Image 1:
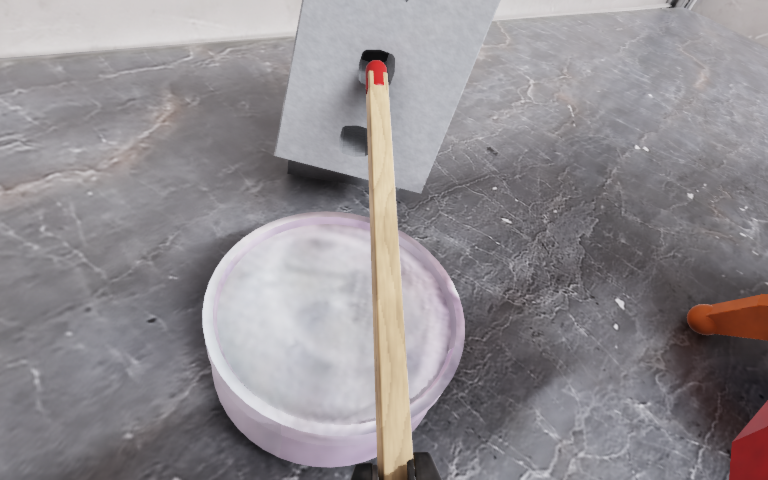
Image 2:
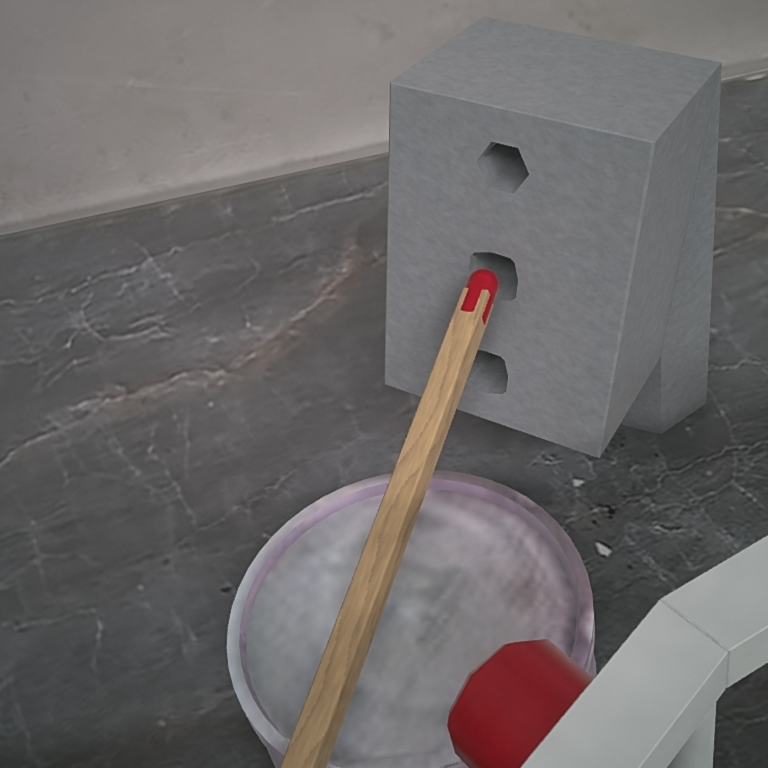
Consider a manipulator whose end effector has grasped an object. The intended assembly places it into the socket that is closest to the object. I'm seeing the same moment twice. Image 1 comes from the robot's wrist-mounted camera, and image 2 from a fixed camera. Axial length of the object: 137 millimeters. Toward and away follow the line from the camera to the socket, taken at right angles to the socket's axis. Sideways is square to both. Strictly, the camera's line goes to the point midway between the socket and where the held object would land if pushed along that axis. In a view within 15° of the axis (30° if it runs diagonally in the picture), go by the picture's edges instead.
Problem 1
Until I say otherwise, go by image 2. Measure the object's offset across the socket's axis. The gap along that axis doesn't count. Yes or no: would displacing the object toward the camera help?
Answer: No
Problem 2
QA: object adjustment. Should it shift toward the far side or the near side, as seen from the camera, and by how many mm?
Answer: Far side, 1 mm
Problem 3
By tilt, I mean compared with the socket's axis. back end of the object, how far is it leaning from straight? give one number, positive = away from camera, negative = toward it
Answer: +16°
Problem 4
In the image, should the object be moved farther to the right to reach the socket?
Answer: Yes
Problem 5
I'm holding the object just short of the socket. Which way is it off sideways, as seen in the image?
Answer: Left.
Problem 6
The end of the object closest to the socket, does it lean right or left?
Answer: It leans left.
